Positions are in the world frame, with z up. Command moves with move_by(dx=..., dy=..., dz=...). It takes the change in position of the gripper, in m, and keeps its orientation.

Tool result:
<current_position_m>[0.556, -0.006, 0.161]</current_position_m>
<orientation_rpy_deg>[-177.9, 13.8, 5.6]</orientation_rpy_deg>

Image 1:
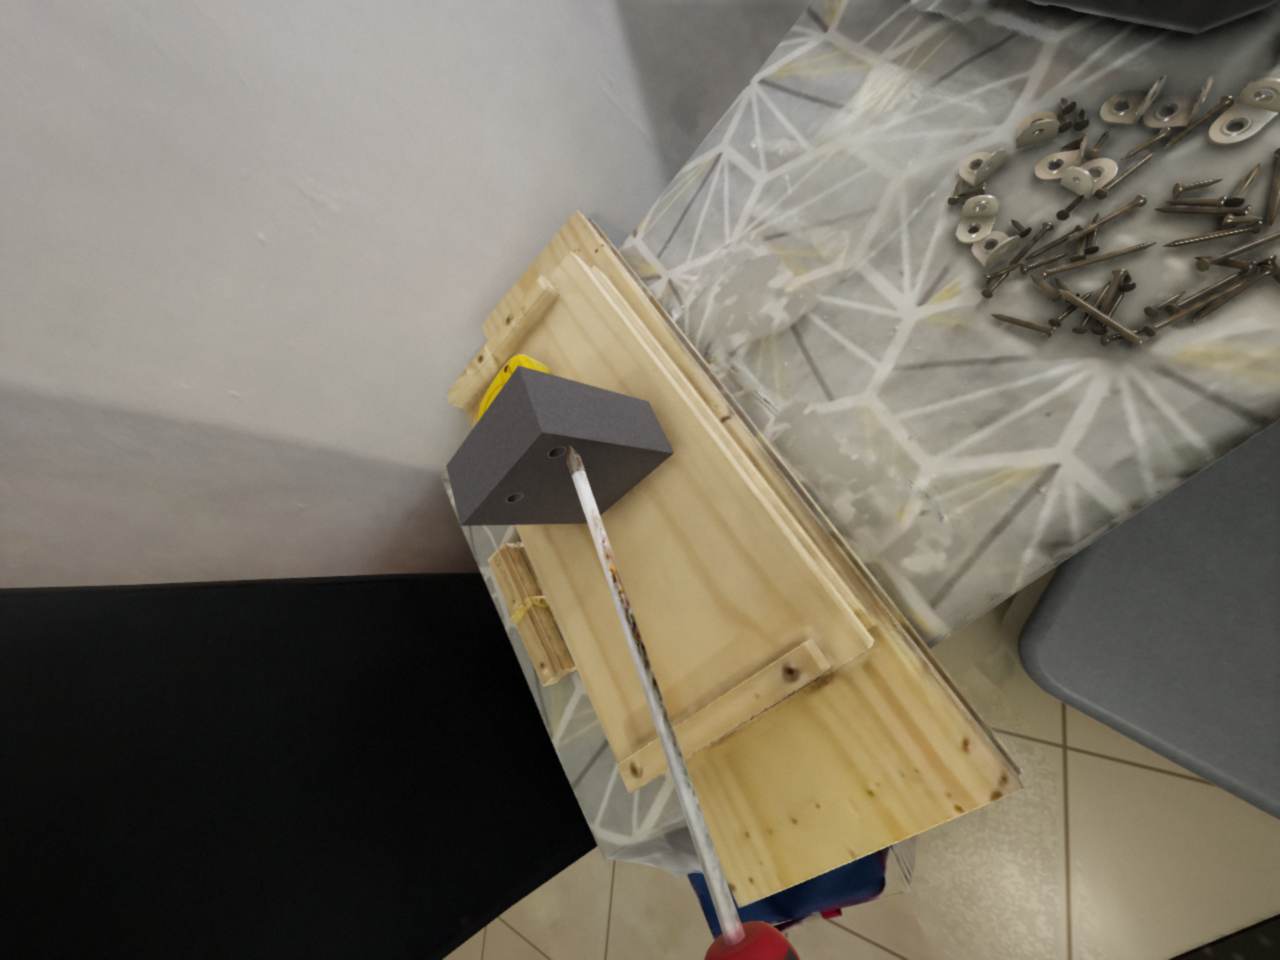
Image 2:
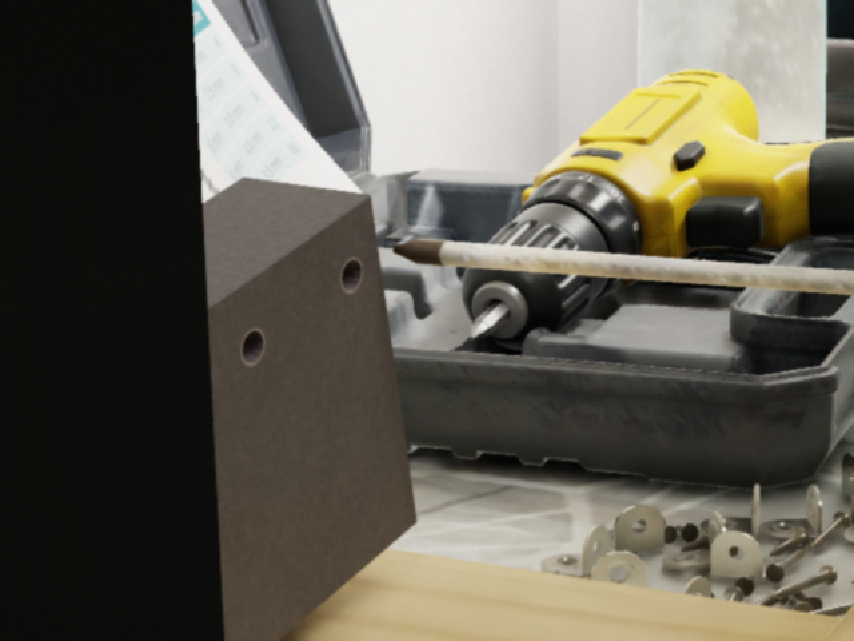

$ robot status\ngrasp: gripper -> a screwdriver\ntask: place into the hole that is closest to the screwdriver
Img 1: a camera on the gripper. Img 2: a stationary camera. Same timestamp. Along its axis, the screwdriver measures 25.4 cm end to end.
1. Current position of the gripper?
[0.556, -0.006, 0.161]
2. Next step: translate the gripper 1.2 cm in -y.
move_by(dx=0.000, dy=-0.012, dz=0.000)
